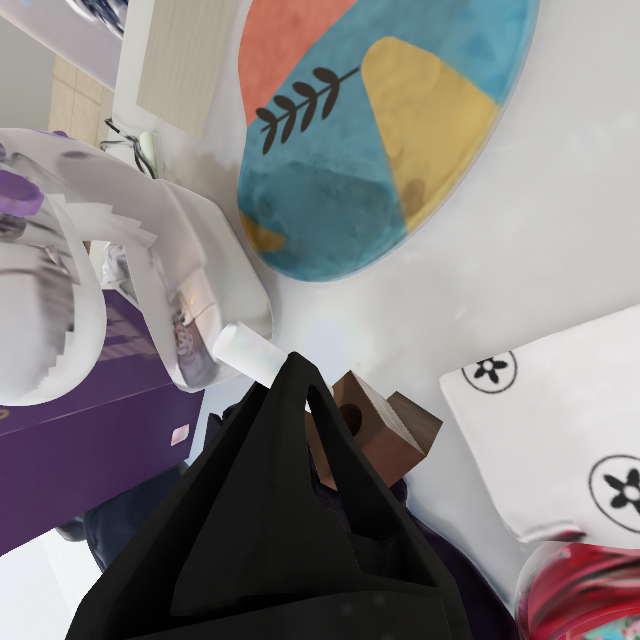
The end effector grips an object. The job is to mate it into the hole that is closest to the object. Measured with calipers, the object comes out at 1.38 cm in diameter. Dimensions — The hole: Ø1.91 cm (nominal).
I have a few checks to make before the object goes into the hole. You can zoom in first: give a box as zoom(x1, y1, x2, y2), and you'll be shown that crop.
zoom(230, 240, 460, 470)
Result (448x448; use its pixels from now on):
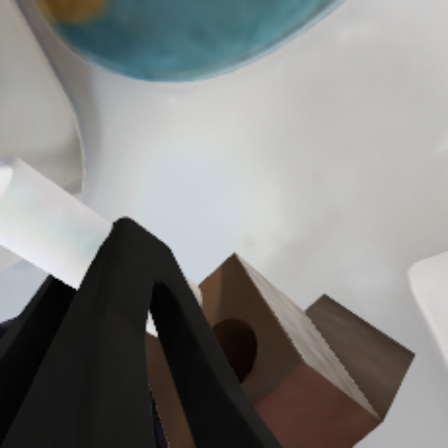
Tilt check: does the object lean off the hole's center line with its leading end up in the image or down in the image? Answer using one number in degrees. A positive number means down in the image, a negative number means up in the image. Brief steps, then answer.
Leading end at (177, 310)
30 mm back along its center line: (76, 244)
If it were straight, that would be at (78, 240)
The difference has a component of 4.7 px down in the image
At about 5.39 px/mm, that's 4.7 / 5.39 = 0.9 mm
Its rear end leans asin(0.9 / 30) = 2° that way, so its leading end points up in the image
Final answer: -2
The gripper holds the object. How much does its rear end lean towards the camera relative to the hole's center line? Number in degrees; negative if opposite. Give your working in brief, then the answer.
If it were straight, the object would be seen about 50° from end-on
It's seen about 49° from end-on
Its rear end leans 50 - 49 = 1° closer to the camera, so its leading end points farther from the camera
Final answer: 1
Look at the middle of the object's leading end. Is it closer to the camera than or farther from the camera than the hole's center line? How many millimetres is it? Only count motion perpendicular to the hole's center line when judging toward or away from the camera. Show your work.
Leading end at (177, 310), hole at (224, 355)
Gap along the axis ≈ 25.3 mm
Pushed straight in, it lands at (244, 357)
Its miss has a component of 17.7 px closer to the camera
Scale that way ≈ 3.12 px/mm
Offset = 17.7 / 3.12 = 5.7 mm
Final answer: Closer, 5.7 mm
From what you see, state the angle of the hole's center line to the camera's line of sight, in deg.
44°
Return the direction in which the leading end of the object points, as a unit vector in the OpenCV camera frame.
[0.64, 0.56, 0.53]
